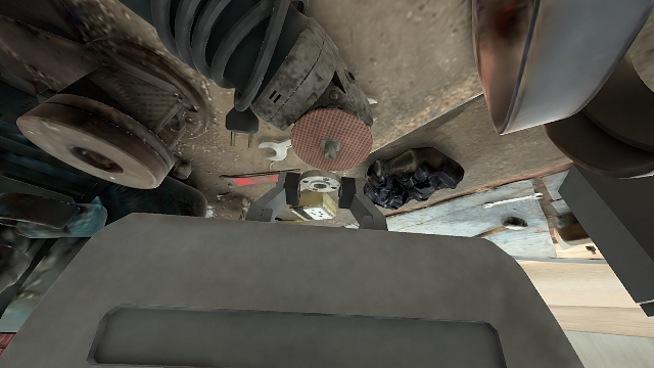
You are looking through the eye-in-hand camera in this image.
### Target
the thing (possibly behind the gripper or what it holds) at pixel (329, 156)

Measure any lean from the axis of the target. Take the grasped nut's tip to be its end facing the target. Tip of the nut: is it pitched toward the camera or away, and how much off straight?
Toward, 12°
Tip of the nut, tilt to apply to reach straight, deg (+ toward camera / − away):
-12°
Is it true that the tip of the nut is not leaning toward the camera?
No
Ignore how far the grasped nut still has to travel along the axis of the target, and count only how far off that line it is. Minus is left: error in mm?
-4 mm
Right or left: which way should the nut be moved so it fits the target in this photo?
right
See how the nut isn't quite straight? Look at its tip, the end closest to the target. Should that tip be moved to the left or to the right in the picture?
Right
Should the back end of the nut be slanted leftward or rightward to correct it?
It should be slanted leftward.
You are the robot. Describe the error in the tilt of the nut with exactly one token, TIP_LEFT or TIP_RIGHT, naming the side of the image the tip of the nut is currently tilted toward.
TIP_LEFT
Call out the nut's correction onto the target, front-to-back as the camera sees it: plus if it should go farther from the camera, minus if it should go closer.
-10 mm
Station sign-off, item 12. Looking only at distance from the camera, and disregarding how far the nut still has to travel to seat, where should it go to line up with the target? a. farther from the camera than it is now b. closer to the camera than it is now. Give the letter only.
b
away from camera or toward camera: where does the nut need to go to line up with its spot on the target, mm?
toward camera, 10 mm
